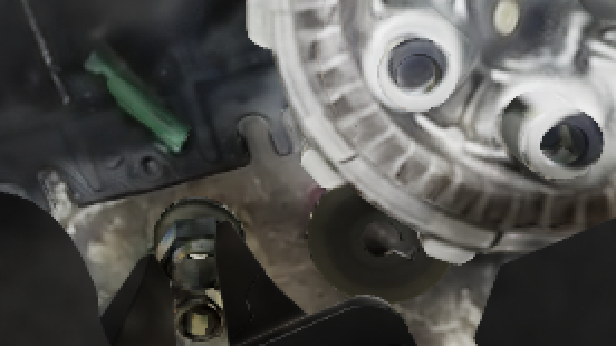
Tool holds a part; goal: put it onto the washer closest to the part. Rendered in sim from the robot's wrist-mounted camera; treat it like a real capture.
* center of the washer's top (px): [198, 243]
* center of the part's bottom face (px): [196, 244]
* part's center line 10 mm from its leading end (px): [198, 271]
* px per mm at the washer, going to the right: 3.2
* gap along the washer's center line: 6 mm
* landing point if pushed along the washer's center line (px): [199, 232]
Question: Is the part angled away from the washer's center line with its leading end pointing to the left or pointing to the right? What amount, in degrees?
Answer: 16° left
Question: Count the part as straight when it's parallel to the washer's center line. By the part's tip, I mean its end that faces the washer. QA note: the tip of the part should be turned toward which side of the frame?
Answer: Right
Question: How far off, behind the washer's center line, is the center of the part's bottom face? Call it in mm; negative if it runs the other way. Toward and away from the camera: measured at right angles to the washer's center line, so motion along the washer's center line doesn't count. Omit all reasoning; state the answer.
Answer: -3
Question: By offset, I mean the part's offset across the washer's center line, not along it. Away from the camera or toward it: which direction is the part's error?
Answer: Toward the camera.
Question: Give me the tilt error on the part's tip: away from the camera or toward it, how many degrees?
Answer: Toward the camera, 11°
